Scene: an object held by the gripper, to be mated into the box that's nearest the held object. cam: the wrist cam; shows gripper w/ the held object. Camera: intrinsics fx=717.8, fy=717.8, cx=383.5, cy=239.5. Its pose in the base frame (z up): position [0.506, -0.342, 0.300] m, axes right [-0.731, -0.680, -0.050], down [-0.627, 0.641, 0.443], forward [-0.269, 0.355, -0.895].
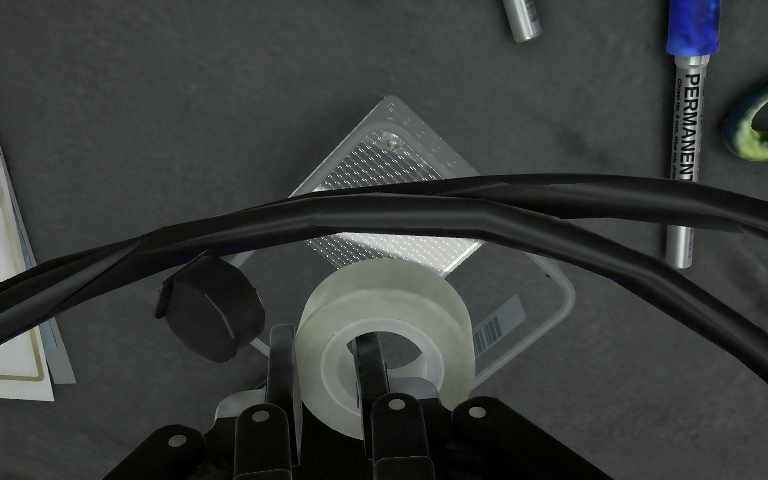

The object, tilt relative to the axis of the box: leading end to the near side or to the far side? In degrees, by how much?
2° to the far side

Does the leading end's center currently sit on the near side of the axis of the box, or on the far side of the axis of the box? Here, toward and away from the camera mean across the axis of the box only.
near side

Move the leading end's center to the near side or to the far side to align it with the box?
far side

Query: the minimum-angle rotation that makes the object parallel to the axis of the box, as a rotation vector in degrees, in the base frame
[-1, -1, 0]

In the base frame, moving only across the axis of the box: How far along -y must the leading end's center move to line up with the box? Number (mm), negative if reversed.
-7

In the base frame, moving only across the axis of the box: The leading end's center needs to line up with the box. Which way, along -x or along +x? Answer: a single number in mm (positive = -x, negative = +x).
+7

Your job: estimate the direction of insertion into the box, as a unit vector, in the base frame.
[0.00, 0.00, -1.00]
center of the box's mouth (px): (387, 300)
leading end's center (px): (381, 334)
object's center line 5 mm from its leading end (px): (380, 343)
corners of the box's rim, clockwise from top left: (380, 120), (576, 299), (393, 443), (205, 301)
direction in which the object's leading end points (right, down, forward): [0.05, -0.42, 0.91]
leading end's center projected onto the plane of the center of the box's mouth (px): (387, 277)
